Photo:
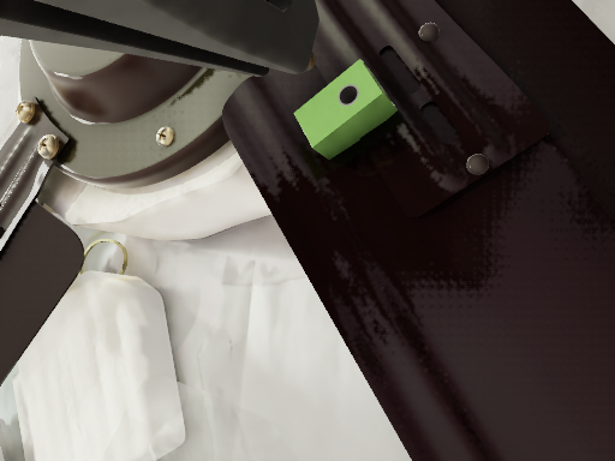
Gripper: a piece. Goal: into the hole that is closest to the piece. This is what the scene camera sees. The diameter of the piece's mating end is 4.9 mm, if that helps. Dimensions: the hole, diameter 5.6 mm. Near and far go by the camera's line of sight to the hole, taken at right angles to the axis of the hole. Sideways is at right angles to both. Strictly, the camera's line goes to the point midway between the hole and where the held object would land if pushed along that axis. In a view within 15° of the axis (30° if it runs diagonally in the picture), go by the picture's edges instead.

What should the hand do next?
Swing the piece's back end 4.0 deg right and 2.1 deg away from the camera, pivoting on its leading end. Move the piece 1 mm right and 1 mm away from the camera. Then guide it straight in.
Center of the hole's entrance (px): [348, 95]
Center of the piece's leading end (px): [308, 62]
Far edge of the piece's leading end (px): [302, 57]
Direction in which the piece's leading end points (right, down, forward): [0.52, 0.11, 0.85]
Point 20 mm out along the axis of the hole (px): [315, 62]
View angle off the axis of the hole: 36.1 deg
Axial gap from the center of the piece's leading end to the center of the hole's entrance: 23 mm
